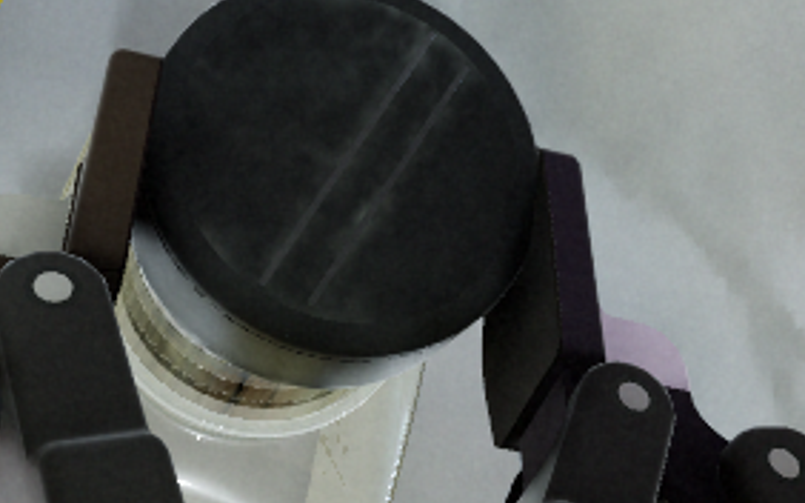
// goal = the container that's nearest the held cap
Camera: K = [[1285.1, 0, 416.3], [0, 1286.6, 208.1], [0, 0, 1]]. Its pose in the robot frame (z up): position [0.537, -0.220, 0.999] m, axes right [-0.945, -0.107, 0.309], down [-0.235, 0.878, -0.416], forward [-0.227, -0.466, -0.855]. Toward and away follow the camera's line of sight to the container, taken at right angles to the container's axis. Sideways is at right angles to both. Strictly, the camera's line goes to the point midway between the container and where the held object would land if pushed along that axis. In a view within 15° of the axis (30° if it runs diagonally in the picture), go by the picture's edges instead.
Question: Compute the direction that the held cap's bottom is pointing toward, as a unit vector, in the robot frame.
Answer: [0.01, -0.07, -1.00]
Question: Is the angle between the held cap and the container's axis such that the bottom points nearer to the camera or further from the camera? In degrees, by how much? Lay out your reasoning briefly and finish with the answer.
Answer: If it were straight, the held cap would be seen about 29° from end-on
It's seen about 25° from end-on
Its back end leans 29 - 25 = 4° nearer to the camera, so its bottom points further from the camera
=> Further, 4°
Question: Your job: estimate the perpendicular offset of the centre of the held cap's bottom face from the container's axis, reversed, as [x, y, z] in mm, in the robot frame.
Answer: [1.3, -3.6, 0.0]
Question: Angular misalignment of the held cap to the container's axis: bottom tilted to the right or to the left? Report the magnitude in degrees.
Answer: Left, 2°
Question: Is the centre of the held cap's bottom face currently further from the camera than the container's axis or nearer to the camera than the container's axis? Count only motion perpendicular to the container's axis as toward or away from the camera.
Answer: Nearer
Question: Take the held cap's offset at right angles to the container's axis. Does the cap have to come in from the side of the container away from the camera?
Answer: No
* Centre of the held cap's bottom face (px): [316, 204]
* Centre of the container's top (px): [280, 237]
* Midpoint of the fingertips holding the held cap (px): [336, 135]
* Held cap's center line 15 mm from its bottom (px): [343, 164]
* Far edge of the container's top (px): [344, 125]
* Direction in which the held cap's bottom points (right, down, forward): [-0.31, 0.35, 0.88]
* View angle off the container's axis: 27°
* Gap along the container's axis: 21.1 mm
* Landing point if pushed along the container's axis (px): [284, 260]
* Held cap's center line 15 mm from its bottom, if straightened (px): [343, 157]
